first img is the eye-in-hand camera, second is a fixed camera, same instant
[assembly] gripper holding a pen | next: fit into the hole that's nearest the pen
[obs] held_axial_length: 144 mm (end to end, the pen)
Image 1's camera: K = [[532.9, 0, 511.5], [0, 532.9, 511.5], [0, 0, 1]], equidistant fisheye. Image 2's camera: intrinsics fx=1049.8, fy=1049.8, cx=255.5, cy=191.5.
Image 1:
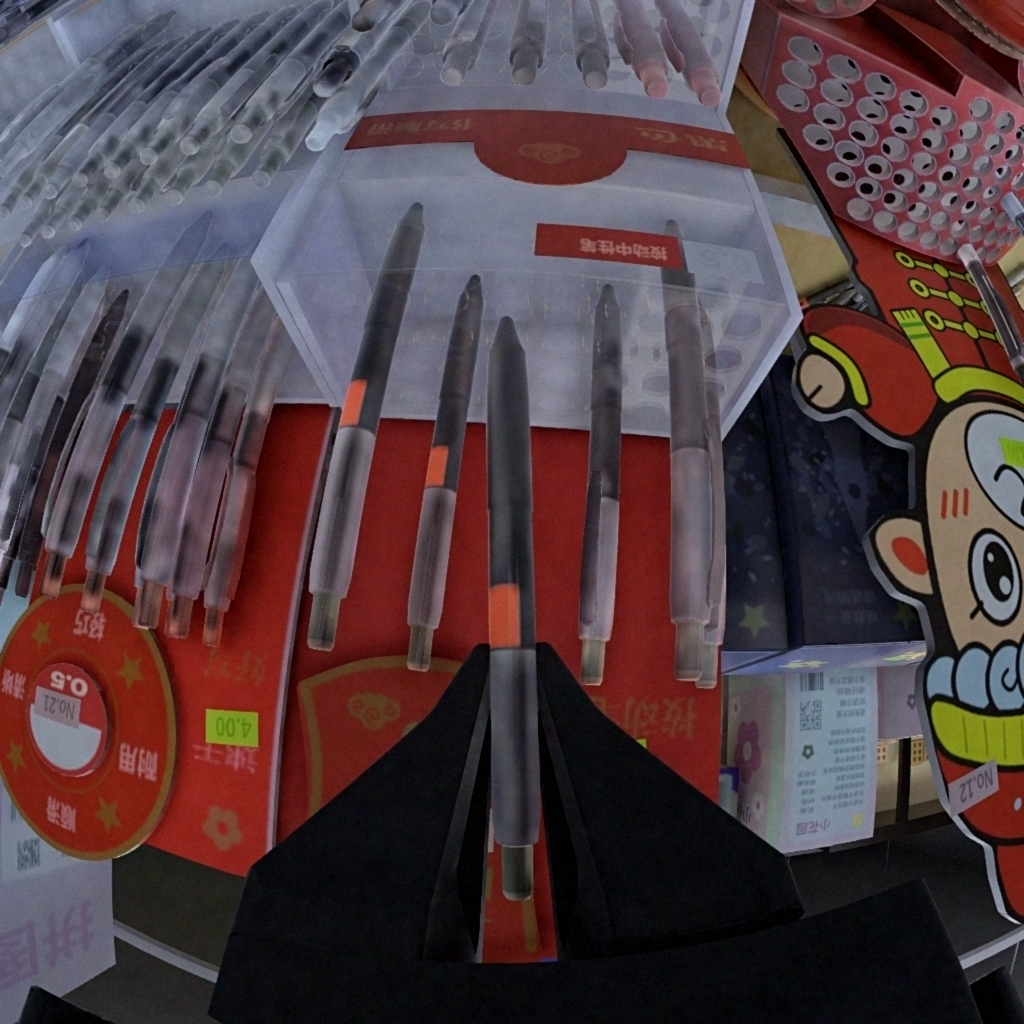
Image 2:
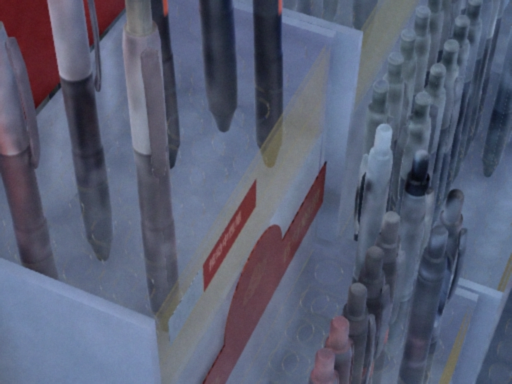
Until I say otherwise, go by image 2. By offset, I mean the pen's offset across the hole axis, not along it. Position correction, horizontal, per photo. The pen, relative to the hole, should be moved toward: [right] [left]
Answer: Right
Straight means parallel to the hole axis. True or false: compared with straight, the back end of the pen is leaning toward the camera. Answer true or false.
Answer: true
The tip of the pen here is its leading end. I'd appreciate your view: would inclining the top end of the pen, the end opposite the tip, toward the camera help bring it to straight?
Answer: No
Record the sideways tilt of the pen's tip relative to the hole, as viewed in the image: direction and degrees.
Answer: Right, 3°
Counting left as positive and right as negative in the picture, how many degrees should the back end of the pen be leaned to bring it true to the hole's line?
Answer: -3°
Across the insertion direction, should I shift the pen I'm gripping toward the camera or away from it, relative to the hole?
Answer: I should shift it toward the camera.
